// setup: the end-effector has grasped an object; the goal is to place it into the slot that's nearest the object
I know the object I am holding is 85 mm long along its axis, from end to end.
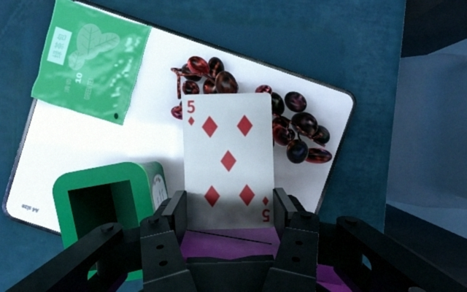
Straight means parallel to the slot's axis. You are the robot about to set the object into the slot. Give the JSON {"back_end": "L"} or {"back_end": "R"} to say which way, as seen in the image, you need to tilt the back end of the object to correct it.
{"back_end": "R"}
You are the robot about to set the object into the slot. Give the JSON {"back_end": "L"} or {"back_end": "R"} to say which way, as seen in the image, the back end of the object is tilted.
{"back_end": "L"}
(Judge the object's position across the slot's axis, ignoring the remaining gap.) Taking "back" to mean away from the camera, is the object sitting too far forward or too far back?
too far forward
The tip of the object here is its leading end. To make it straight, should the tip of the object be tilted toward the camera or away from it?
The tip should be tilted 2° away from the camera.
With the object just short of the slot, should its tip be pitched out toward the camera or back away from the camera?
Back away from the camera
